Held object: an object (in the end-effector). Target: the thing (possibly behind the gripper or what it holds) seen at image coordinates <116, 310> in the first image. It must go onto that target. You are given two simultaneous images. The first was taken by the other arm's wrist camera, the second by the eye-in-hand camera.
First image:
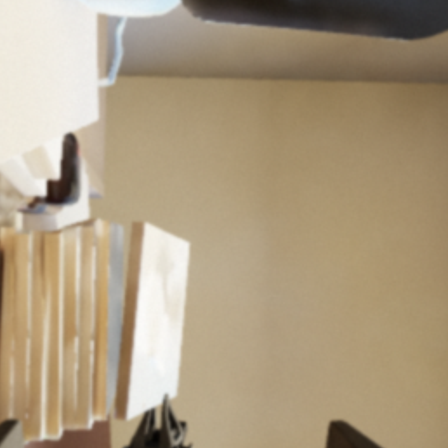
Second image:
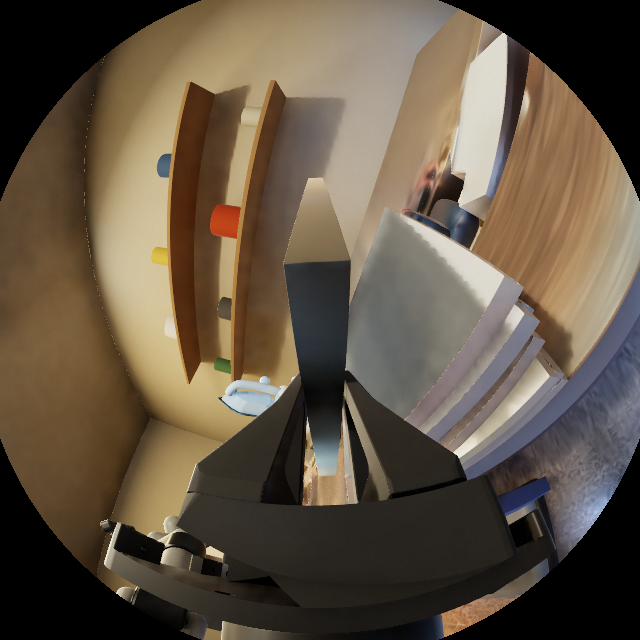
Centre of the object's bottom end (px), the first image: [151, 318]
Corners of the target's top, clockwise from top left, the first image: [109, 220], [124, 226], [121, 378], [105, 421]
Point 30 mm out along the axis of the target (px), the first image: [136, 310]
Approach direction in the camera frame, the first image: [-1.00, -0.02, -0.01]
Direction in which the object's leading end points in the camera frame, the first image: [-0.96, -0.06, 0.28]
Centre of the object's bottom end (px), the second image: [330, 313]
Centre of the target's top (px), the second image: [373, 323]
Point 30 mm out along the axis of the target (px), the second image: [348, 317]
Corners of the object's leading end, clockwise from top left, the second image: [322, 177], [351, 260], [336, 475], [327, 321]
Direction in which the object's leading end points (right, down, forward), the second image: [1.00, -0.04, -0.01]
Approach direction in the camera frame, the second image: [0.97, 0.22, 0.12]
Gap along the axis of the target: 52.9 mm
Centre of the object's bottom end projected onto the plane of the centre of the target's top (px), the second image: [377, 324]
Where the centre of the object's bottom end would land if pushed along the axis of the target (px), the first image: [116, 317]
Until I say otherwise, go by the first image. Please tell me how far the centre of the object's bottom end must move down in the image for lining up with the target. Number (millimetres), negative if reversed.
-11.0
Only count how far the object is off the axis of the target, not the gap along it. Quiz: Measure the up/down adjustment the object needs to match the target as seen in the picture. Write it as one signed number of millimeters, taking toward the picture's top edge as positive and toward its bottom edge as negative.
+11.0 mm
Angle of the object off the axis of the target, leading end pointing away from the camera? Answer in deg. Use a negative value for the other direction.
+16
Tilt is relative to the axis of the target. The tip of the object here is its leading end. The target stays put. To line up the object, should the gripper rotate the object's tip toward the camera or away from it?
Rotate the tip 16° toward the camera.
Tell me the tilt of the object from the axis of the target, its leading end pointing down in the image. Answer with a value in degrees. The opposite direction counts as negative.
-4
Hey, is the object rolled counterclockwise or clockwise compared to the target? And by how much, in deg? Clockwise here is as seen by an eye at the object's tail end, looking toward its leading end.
6 degrees clockwise
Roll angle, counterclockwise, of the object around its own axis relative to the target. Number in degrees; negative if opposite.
-6
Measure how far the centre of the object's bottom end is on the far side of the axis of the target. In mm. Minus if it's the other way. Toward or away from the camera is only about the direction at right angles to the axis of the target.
+8.6
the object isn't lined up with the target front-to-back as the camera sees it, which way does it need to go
forward, toward the camera
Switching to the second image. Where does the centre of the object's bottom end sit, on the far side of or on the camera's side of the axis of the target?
Camera's side
